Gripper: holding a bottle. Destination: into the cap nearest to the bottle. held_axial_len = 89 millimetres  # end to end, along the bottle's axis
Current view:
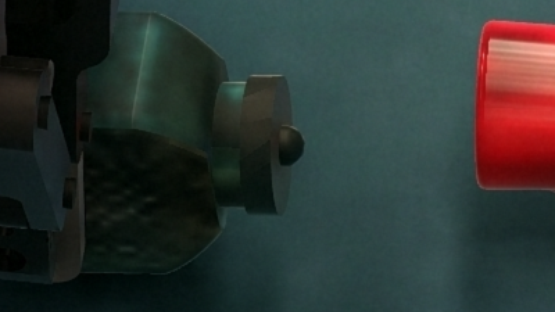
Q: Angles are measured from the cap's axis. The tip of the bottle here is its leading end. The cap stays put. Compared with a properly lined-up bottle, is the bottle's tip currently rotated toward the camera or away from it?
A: The tip is rotated 3° toward the camera.
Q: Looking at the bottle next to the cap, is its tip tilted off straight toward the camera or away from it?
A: Its tip is tilted off toward the camera.
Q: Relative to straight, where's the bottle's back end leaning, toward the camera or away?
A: It's leaning away from the camera.
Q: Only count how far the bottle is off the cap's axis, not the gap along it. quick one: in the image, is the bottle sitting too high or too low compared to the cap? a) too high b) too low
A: b
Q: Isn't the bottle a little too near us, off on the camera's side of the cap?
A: Yes
